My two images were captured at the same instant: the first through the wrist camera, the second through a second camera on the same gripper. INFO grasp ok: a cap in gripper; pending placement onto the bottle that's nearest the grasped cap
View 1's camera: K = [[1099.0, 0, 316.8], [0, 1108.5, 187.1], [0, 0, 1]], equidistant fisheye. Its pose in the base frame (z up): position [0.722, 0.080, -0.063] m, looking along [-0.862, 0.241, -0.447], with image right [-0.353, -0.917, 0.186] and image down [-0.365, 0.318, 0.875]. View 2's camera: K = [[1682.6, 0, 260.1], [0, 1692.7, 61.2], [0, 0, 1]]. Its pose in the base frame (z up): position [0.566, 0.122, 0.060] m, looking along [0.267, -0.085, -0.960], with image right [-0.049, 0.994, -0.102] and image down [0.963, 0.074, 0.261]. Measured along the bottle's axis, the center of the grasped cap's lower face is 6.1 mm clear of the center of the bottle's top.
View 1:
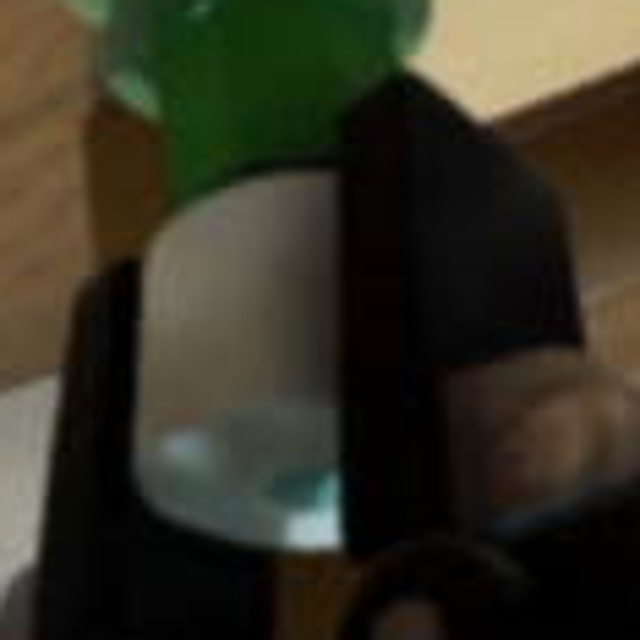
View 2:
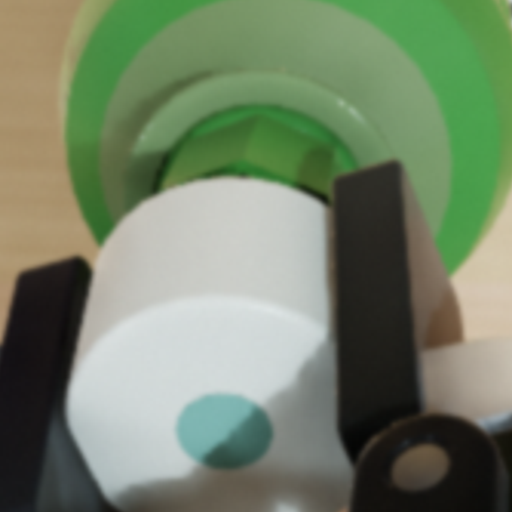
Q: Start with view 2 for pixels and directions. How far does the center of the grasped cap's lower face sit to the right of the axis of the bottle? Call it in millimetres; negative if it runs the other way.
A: 0.1
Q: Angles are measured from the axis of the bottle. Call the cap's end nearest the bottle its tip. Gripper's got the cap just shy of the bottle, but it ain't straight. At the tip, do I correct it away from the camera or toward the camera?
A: Away
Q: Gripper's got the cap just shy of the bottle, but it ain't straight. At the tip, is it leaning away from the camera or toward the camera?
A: Toward
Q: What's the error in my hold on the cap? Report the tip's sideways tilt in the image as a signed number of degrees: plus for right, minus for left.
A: -7°
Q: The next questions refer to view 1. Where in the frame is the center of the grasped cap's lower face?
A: (313, 273)
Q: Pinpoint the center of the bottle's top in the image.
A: (302, 213)
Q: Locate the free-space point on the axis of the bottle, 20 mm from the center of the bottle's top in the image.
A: (345, 423)
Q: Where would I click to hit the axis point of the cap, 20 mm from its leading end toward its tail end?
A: (322, 482)
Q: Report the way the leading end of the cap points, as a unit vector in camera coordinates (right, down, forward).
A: [-0.04, -0.78, 0.62]
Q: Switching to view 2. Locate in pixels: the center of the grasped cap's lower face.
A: (237, 296)
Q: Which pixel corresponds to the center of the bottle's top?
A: (243, 270)
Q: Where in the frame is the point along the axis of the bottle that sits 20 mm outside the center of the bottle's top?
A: (220, 350)
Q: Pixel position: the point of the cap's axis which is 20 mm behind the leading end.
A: (224, 427)
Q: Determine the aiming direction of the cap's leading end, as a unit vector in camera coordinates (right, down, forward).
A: [0.05, -0.48, 0.87]
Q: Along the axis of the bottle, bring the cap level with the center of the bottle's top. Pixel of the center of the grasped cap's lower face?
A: (243, 273)
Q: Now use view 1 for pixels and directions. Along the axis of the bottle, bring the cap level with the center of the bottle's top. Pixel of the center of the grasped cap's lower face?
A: (300, 211)
